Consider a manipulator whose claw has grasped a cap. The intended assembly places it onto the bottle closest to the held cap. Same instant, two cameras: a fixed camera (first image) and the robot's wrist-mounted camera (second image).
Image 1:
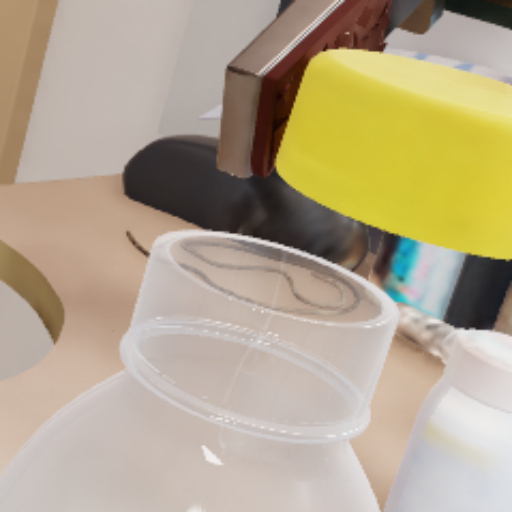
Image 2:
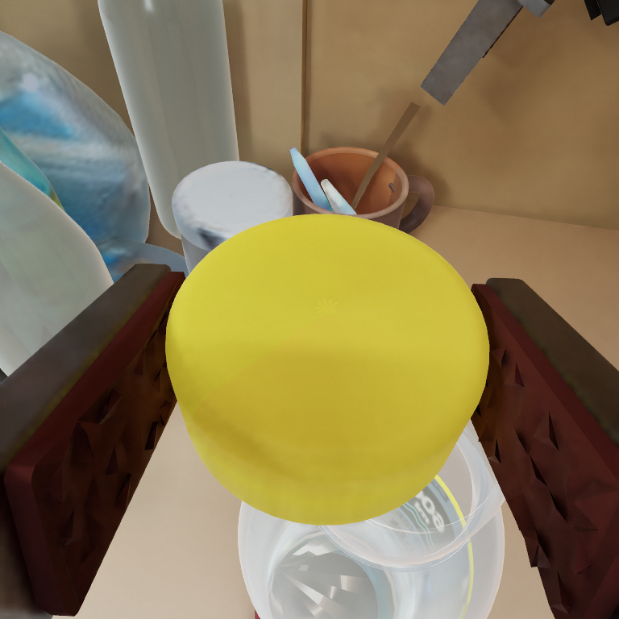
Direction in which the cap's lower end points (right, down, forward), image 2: [-0.02, 0.63, 0.78]
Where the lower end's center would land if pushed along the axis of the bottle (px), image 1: [379, 317]
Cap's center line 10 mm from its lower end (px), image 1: [440, 136]
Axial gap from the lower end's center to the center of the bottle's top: 17.1 mm
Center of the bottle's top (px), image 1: [274, 276]
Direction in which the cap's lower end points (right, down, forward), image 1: [-0.21, 0.92, 0.32]
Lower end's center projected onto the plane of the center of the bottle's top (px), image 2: [317, 431]
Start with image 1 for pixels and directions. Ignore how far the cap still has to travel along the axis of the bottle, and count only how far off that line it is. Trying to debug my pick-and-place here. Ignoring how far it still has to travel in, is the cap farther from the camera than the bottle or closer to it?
Closer
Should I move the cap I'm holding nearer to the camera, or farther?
I should move it farther.
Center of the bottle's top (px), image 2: [408, 432]
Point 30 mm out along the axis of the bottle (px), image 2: [452, 334]
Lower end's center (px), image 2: [322, 382]
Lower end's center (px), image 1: [417, 205]
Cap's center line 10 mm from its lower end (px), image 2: [325, 344]
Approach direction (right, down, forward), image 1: [-0.21, 0.93, 0.31]
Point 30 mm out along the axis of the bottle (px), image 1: [335, 81]
